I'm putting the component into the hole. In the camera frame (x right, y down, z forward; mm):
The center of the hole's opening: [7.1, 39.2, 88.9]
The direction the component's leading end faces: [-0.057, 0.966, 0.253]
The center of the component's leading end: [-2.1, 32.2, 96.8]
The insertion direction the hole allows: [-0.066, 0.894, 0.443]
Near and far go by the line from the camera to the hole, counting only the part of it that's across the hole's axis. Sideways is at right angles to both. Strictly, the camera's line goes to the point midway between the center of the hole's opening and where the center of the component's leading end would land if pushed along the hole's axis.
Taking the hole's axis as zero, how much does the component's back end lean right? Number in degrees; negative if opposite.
-2
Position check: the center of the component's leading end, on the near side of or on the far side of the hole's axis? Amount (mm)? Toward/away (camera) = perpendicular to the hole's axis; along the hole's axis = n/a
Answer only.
Far side, 9 mm
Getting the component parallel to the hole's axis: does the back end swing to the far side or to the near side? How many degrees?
Near side, 12°
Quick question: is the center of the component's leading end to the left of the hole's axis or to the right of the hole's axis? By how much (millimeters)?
Left, 10 mm
